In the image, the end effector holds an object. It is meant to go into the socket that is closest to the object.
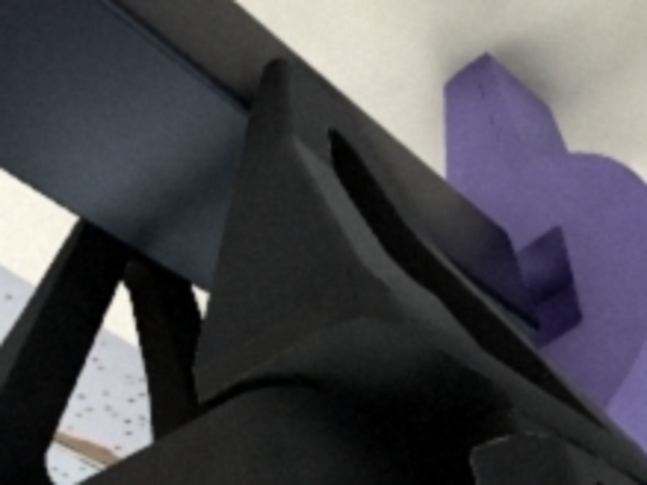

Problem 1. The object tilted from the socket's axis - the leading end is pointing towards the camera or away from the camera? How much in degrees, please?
13° away

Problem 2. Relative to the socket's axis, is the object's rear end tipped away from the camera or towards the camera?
Towards

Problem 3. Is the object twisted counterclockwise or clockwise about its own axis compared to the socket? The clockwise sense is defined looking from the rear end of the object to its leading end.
Counterclockwise

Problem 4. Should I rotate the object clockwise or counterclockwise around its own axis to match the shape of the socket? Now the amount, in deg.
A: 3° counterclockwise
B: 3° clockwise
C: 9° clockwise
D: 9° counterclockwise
B

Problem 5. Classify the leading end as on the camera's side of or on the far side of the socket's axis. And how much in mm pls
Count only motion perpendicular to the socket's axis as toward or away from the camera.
4 mm to the far side

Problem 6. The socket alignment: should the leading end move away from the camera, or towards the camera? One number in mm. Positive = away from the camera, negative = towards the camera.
-4
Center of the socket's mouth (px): (505, 313)
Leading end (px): (459, 319)
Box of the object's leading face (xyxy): [382, 231, 545, 407]
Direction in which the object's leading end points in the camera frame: [0.56, 0.51, 0.65]
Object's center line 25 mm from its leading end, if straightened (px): (376, 264)
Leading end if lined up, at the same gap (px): (485, 299)
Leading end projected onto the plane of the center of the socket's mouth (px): (479, 332)
